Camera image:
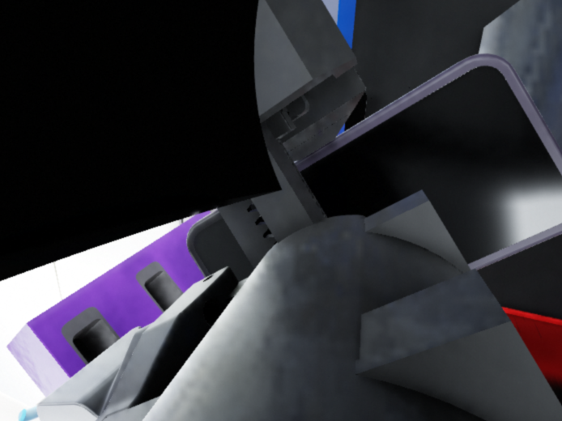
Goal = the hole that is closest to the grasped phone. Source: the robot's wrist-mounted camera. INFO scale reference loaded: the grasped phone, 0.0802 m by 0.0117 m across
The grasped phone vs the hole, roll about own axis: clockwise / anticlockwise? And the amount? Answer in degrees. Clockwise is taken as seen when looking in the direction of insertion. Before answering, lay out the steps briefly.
Across its leading end, its midline runs from (187, 243) to (253, 347)
Matched to the hole, that would run from (187, 243) to (253, 347)
So it's rolled about 0°
Final answer: 0°

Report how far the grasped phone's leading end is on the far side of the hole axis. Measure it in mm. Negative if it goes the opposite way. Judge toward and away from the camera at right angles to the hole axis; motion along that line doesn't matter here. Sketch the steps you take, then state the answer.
Leading end at (220, 295), hole at (198, 333)
Gap along the axis ≈ 33.6 mm
Pushed straight in, it lands at (186, 319)
Its miss has a component of 4.1 px nearer to the camera
Scale that way ≈ 1.42 px/mm
Offset = 4.1 / 1.42 = 2.9 mm
Final answer: -2.9

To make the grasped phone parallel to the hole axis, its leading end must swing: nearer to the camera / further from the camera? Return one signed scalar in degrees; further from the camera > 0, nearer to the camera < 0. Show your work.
Leading end at (220, 295)
50 mm back along its center line: (301, 254)
If it were straight, that would be at (285, 250)
The difference has a component of 14.6 px further from the camera
At about 1.13 px/mm, that's 14.6 / 1.13 = 12.9 mm
Its rear end leans asin(12.9 / 50) = 15° that way, so its leading end points nearer to the camera
Final answer: 15
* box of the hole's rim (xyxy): [142, 269, 252, 404]
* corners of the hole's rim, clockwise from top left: (142, 283), (161, 269), (252, 380), (239, 404)
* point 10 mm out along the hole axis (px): (208, 327)
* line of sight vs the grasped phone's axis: 60°
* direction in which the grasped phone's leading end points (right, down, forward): [-0.82, 0.49, 0.30]
